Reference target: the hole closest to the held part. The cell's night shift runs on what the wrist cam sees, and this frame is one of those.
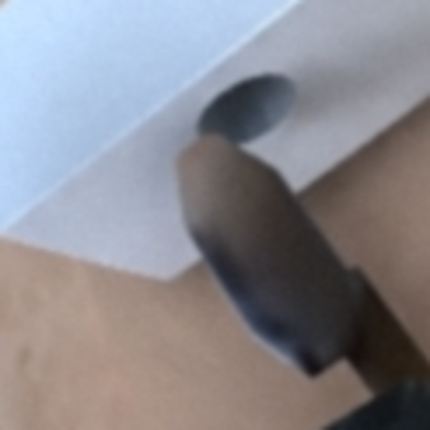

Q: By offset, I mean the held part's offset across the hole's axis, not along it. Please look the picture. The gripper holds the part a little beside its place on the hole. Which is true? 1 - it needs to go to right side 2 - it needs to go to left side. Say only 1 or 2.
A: 1
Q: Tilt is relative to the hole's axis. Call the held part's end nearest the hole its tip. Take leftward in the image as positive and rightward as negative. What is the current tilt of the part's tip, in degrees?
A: 7.1°
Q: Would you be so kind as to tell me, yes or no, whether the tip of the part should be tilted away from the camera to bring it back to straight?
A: Yes
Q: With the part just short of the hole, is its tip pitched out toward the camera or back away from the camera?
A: Out toward the camera
